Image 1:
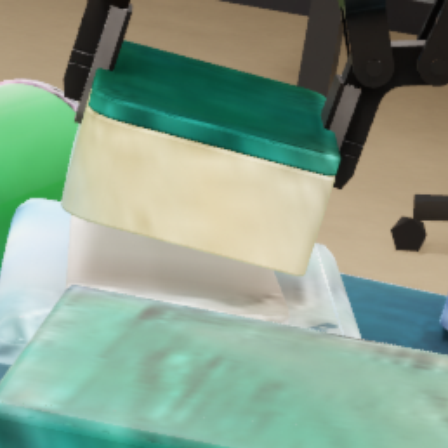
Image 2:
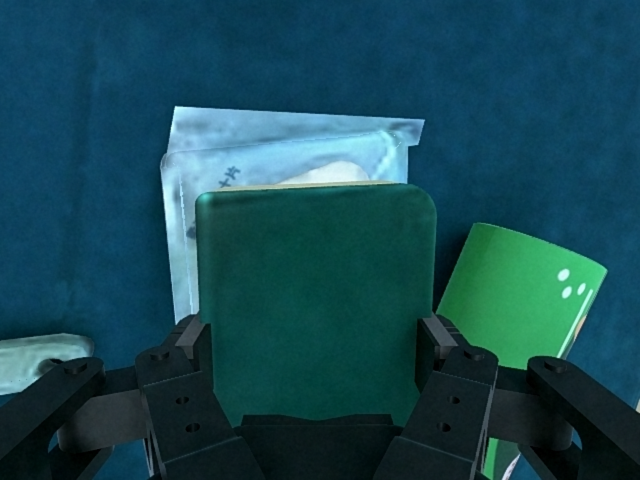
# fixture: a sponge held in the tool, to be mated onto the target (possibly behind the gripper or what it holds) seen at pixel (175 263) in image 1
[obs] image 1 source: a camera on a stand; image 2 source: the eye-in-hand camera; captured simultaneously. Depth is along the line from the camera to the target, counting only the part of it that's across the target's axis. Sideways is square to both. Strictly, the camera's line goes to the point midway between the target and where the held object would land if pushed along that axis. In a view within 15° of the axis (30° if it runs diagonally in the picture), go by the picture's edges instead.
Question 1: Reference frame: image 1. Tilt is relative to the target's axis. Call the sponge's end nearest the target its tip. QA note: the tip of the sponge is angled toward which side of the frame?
Left
